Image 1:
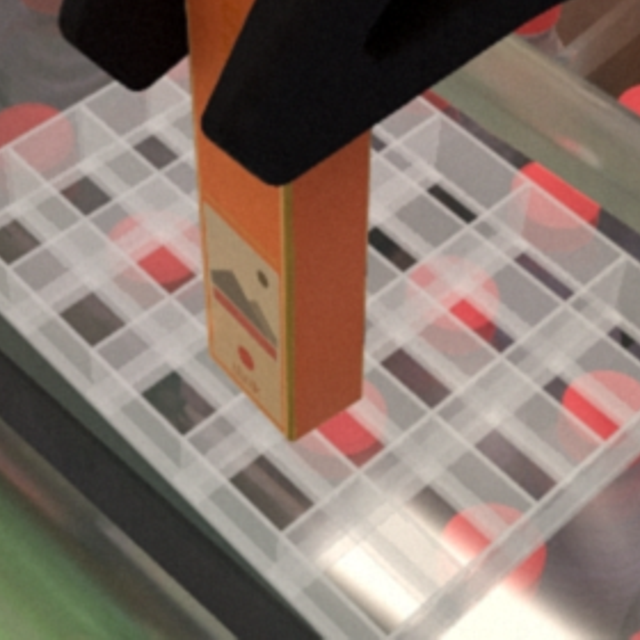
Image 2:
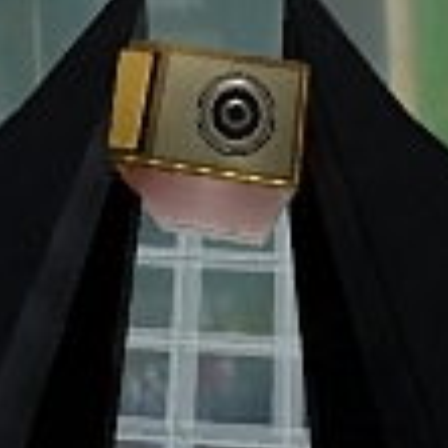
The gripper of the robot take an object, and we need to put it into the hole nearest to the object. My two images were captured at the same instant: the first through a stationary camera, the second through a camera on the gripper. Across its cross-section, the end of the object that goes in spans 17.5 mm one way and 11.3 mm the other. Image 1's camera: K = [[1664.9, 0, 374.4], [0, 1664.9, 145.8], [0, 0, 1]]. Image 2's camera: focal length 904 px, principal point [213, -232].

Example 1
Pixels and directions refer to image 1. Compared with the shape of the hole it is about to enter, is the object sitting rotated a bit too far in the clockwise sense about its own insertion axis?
Yes
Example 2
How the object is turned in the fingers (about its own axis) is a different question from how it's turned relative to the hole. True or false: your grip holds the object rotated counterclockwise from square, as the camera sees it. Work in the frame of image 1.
False
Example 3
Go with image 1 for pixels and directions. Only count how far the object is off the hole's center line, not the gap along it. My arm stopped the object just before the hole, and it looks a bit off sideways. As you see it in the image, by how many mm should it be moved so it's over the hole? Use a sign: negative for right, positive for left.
+1.4 mm
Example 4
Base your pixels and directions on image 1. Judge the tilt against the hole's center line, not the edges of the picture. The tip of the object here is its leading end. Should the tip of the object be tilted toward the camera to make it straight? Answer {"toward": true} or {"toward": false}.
{"toward": false}
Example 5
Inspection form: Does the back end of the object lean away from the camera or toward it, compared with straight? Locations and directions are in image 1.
The back end leans 3° away from the camera.
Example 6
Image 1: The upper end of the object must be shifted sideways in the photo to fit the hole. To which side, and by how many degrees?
Right, 2°
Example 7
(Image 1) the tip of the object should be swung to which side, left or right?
left
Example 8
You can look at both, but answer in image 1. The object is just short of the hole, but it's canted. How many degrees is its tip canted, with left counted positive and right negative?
-2°
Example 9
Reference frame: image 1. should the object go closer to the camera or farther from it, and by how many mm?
farther from the camera, 1.6 mm
